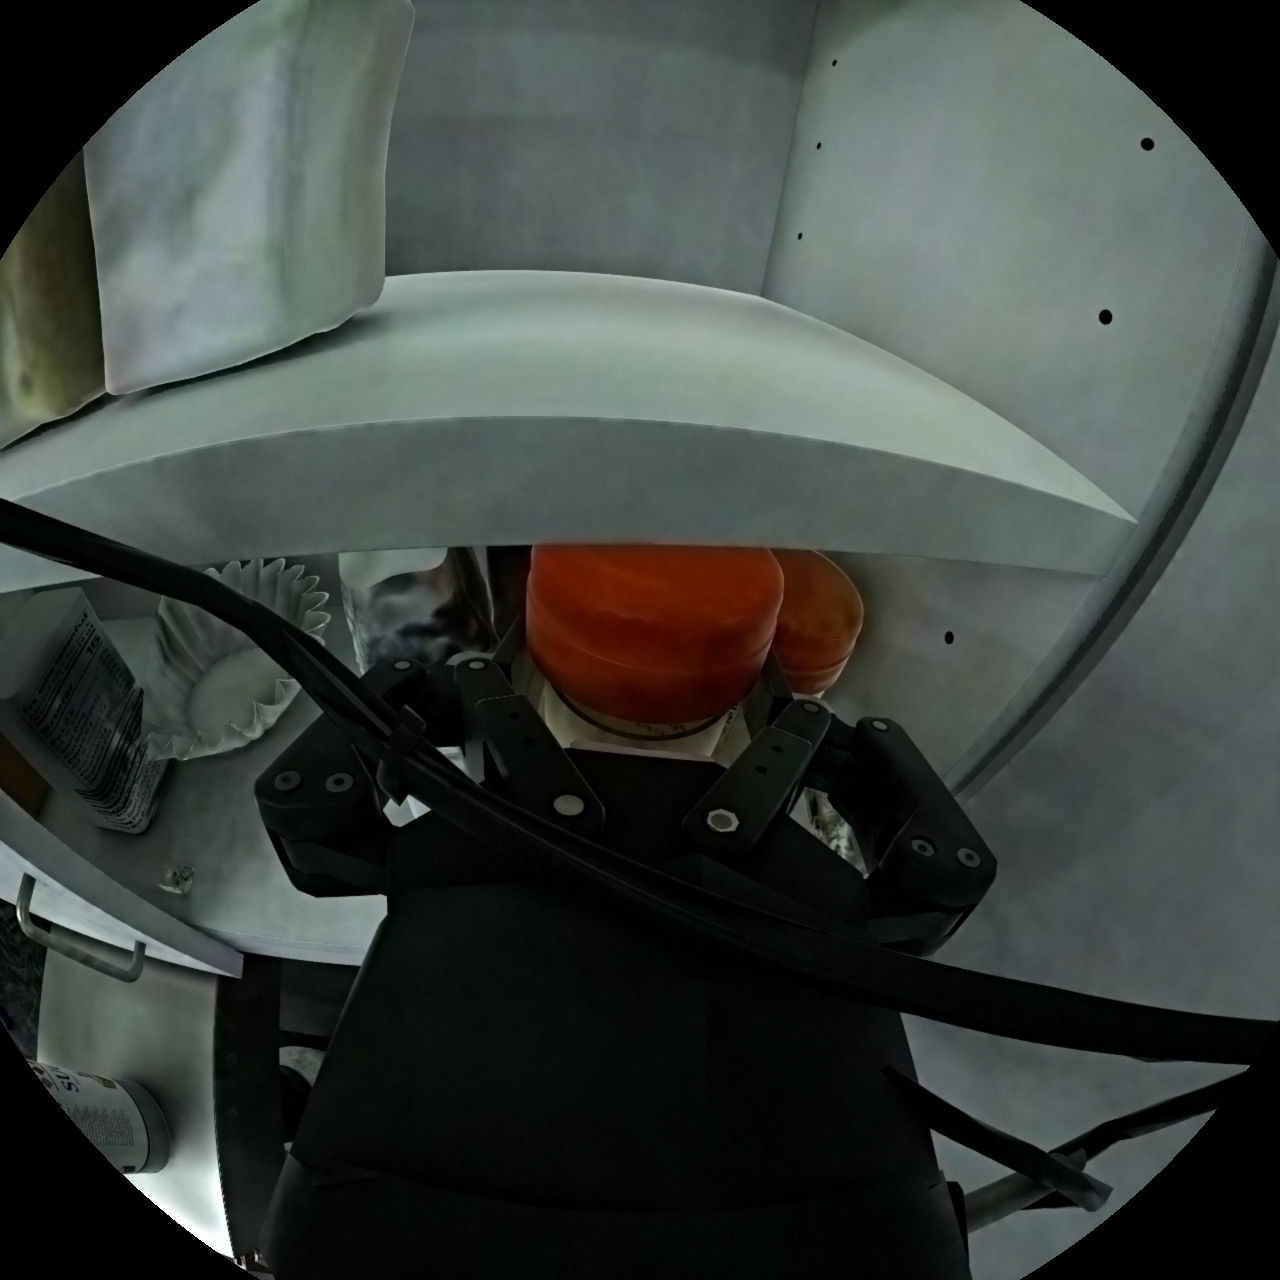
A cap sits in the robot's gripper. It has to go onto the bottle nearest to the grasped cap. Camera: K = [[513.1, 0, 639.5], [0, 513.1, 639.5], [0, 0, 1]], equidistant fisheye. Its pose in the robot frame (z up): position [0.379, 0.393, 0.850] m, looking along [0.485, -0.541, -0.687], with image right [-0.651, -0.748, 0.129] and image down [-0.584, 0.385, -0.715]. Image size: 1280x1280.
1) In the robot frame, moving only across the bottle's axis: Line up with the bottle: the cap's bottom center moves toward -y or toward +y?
-y
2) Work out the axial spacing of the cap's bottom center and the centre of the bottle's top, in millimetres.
16
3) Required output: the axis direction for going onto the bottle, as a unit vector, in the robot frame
[0.00, 0.00, -1.00]
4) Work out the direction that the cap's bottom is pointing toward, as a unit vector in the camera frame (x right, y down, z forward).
[-0.14, 0.79, 0.60]
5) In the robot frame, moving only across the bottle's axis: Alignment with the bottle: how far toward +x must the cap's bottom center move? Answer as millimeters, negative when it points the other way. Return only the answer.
4
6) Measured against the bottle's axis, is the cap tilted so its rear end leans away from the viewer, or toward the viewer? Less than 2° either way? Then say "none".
Away
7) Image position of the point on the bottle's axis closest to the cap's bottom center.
(649, 622)
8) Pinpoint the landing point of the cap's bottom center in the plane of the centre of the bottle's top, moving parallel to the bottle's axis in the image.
(638, 671)
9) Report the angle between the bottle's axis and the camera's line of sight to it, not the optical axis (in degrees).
45
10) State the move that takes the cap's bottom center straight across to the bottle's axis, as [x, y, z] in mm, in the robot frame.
[4.1, -5.5, 0.0]
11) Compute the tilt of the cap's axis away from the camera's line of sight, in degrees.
54
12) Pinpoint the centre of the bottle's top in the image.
(643, 657)
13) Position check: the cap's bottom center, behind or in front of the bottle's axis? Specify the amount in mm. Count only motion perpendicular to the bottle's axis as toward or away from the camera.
7 mm in front
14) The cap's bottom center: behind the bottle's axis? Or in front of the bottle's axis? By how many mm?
7 mm in front
